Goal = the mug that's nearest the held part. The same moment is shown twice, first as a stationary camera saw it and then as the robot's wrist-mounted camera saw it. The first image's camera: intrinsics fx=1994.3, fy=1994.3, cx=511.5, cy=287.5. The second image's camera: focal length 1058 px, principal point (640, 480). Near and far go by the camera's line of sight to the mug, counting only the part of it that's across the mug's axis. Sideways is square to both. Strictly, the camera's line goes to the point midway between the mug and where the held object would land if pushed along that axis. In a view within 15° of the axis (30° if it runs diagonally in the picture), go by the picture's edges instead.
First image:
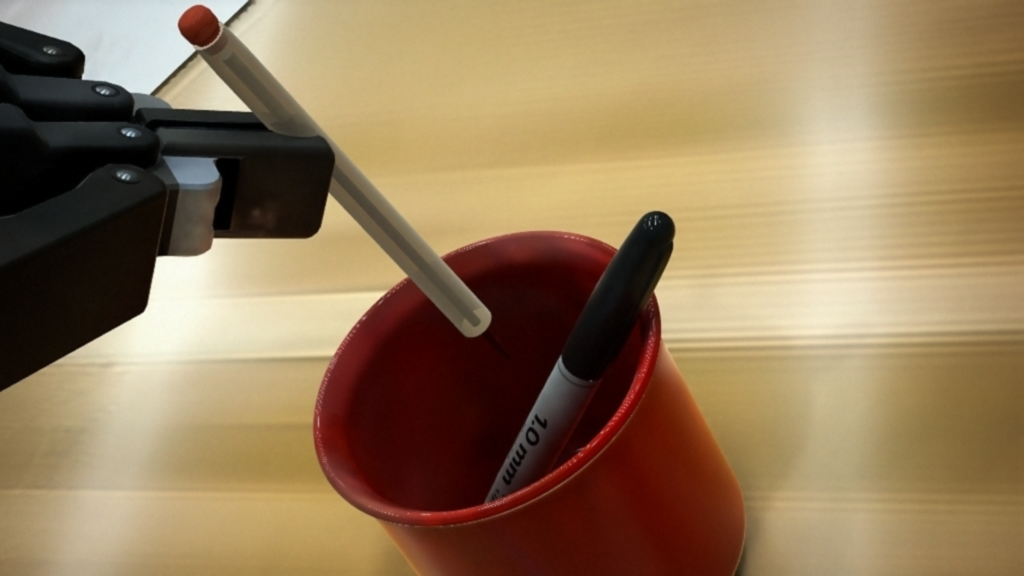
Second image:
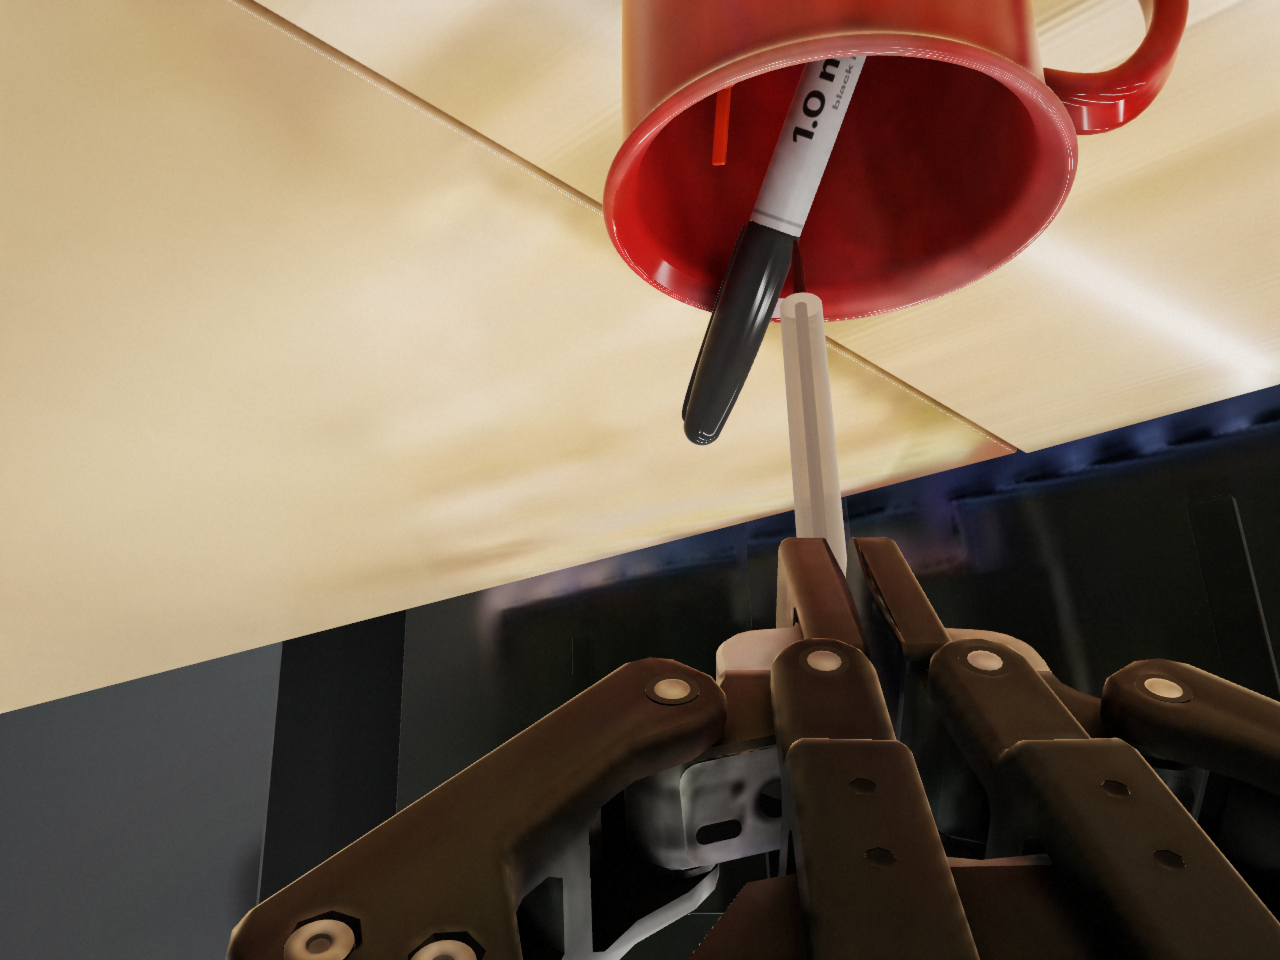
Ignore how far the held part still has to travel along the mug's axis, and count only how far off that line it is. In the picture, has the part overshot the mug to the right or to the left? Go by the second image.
It has overshot to the left.
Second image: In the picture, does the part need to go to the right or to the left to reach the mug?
It needs to go to the right.
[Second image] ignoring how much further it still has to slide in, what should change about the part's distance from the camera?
make it closer
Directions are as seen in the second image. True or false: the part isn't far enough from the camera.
False
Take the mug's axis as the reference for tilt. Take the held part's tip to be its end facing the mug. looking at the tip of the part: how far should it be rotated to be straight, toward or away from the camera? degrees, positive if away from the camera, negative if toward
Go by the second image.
-8°
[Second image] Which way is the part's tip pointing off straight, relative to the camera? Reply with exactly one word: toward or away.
away
